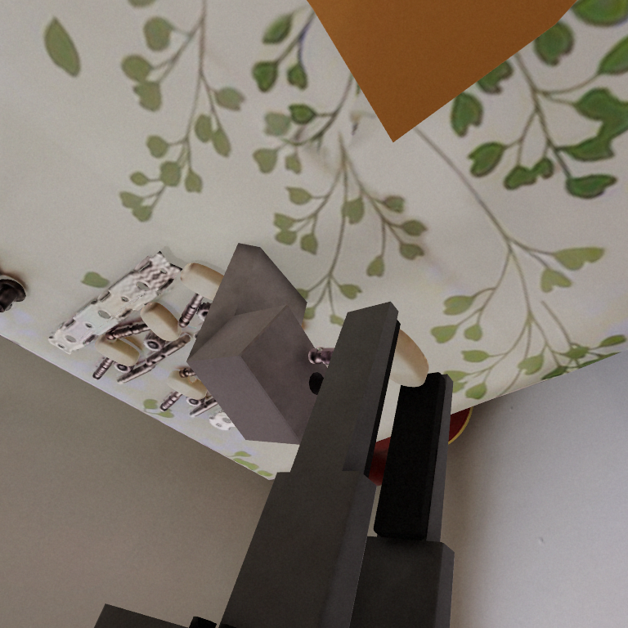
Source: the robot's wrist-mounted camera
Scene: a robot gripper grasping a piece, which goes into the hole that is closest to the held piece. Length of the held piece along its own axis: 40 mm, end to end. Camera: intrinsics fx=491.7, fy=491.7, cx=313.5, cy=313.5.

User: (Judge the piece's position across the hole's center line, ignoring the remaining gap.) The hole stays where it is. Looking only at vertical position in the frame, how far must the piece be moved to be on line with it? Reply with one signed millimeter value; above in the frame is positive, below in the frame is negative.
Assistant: -9 mm
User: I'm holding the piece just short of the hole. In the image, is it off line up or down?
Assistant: up
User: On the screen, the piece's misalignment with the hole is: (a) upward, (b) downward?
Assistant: (a) upward
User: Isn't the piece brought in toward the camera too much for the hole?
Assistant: Yes
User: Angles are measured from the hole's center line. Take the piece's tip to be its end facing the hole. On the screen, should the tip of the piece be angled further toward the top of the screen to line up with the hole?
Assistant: No
